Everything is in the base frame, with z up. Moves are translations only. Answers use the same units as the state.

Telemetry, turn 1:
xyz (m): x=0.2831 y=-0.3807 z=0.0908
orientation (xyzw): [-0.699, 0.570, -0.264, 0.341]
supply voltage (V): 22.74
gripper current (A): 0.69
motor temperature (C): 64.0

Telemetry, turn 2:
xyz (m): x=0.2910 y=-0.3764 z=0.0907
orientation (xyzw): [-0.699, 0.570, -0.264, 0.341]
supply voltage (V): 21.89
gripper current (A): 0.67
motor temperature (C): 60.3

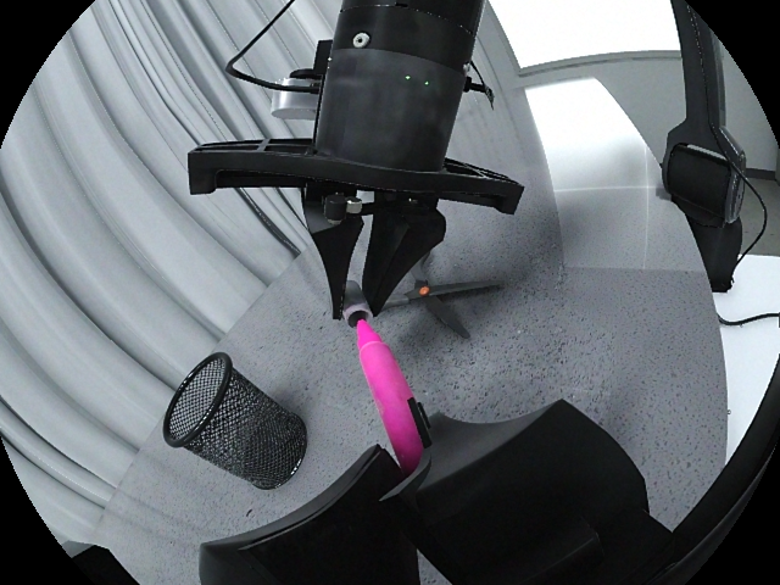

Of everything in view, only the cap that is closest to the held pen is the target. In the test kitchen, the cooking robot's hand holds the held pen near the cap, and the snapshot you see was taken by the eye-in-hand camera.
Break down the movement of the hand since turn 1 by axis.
x=0.0079 y=0.0043 z=-0.0001
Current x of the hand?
0.2910 m
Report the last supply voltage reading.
21.89 V
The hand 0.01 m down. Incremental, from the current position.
x=0.0000 y=0.0000 z=-0.0100
